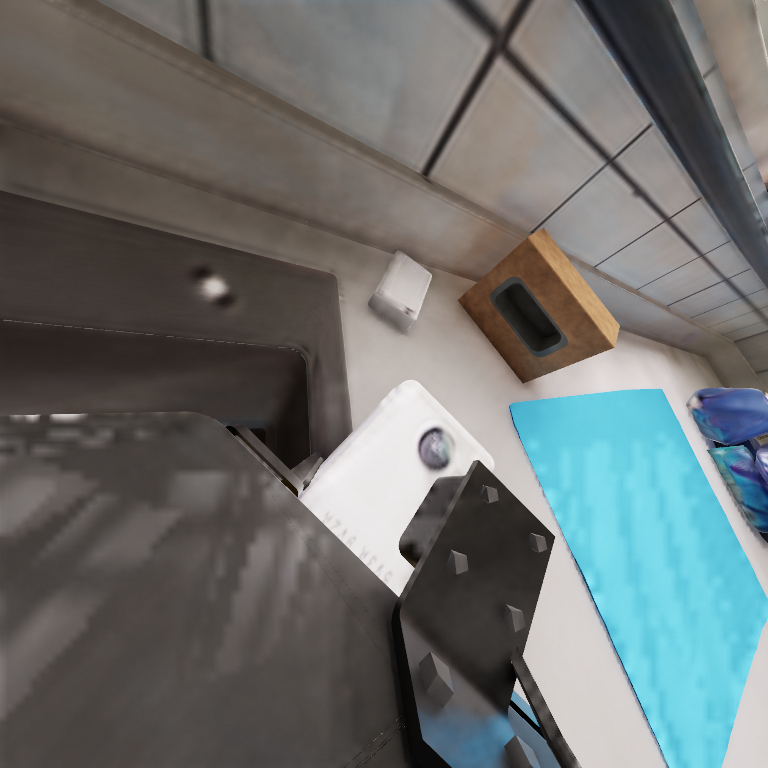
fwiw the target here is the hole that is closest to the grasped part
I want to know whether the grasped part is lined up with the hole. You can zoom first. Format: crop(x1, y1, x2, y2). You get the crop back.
crop(230, 190, 670, 630)
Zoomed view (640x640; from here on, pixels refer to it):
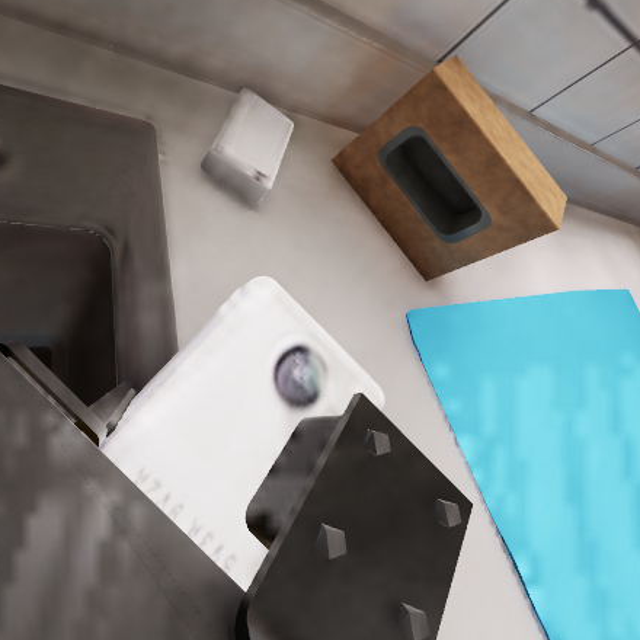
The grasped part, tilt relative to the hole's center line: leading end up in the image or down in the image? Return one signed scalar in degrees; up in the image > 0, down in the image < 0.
16
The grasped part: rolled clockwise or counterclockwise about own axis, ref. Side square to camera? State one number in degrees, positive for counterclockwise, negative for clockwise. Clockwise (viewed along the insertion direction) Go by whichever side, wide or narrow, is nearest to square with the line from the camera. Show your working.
Across its leading end, its midline runs from [260, 278] to [370, 389]
Square to the camera, that would run from [254, 287] to [384, 387]
So it's rolled about 19° clockwise
Answer: -19
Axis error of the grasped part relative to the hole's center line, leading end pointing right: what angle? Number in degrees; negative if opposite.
4
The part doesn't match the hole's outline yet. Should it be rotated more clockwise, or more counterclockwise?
It should be rotated more clockwise.
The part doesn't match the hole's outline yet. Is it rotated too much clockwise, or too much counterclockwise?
It's rotated too much counterclockwise.
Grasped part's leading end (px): [315, 334]
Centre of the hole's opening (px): [431, 187]
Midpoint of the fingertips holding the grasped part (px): [184, 483]
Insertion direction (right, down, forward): [0.63, -0.51, 0.58]
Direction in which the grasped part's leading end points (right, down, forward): [0.66, -0.67, 0.35]
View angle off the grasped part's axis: 66°
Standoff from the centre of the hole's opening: 161.3 mm
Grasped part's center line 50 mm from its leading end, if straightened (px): [240, 426]
